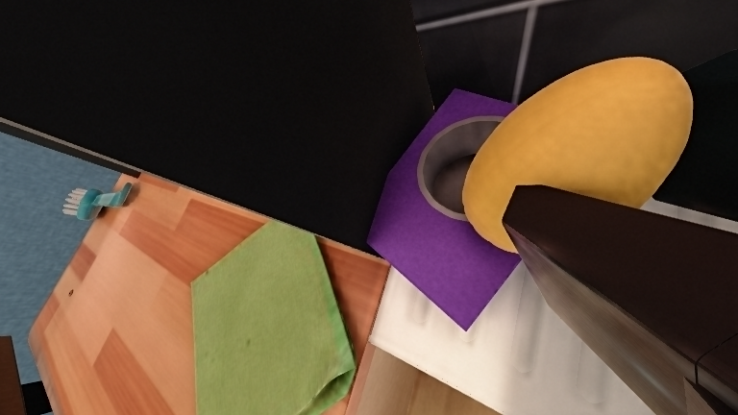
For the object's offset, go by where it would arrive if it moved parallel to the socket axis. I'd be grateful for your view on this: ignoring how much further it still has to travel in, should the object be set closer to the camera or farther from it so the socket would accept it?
farther
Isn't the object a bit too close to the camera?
Yes
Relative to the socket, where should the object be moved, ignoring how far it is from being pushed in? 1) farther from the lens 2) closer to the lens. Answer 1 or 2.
1
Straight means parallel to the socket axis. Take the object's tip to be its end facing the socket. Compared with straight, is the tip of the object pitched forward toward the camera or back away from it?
The tip is pitched back away from the camera.
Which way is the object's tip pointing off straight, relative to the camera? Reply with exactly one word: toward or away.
away
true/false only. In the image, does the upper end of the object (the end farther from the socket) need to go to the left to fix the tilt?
true
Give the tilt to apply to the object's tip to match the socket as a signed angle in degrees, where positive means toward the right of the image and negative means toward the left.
+6°
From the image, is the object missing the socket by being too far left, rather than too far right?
No
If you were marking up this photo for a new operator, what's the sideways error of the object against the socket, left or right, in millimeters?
Right, 14 mm
